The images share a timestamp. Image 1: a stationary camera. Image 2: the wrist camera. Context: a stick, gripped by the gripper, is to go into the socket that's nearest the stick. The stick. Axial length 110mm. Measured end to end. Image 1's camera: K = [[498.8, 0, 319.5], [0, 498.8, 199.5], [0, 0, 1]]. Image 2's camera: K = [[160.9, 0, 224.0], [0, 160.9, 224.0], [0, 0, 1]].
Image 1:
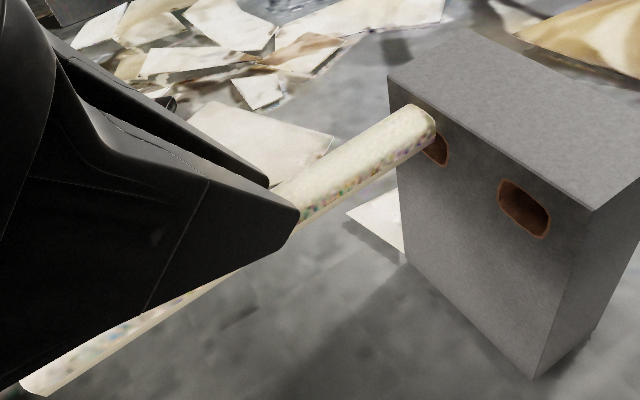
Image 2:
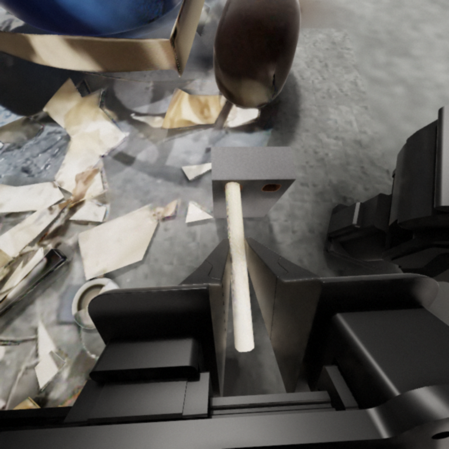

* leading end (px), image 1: (424,120)
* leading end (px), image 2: (232,184)

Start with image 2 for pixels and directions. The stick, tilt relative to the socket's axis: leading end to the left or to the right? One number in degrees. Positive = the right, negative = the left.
-1

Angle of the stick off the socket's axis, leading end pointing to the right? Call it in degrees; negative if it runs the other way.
-1
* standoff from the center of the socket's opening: 0 mm
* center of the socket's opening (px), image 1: (429,141)
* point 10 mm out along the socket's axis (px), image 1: (400,159)
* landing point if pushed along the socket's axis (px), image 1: (425,120)

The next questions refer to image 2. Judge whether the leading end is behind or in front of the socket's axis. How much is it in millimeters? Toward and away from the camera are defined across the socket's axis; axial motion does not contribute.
in front, 7 mm
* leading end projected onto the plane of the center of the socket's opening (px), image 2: (232,184)
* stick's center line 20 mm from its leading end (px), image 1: (365,158)
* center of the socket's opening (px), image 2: (233,188)
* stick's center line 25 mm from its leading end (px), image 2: (234,214)
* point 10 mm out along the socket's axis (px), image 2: (233,199)
